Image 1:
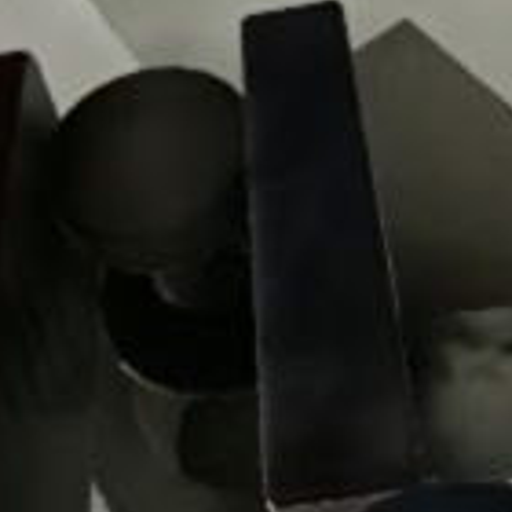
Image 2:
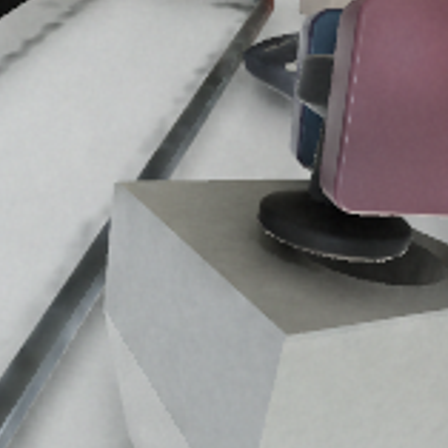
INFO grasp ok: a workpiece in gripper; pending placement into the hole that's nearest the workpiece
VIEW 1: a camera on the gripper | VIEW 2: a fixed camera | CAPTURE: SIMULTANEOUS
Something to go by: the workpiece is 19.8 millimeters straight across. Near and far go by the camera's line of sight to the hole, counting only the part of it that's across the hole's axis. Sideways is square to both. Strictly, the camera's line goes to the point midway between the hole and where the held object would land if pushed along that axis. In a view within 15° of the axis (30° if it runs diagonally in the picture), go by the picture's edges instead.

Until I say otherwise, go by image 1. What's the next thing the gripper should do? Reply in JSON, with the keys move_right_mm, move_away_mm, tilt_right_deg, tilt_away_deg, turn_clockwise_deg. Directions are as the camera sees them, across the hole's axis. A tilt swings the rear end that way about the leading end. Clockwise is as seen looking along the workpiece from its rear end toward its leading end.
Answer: {"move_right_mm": 0.0, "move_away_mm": -6.6, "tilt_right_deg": -1, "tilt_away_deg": 0, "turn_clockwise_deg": 0}
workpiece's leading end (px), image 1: (218, 300)
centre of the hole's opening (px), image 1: (256, 372)
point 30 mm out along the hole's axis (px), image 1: (148, 164)
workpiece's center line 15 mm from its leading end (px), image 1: (170, 201)
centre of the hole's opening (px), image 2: (364, 250)
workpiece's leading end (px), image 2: (329, 232)
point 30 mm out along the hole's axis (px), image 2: (429, 22)
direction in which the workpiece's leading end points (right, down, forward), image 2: [-0.11, 0.92, 0.37]
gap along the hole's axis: 3 mm
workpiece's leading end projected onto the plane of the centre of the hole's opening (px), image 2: (325, 251)
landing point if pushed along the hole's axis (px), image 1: (226, 315)
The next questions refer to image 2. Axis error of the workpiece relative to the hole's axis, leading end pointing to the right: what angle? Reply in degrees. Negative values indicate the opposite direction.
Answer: +1
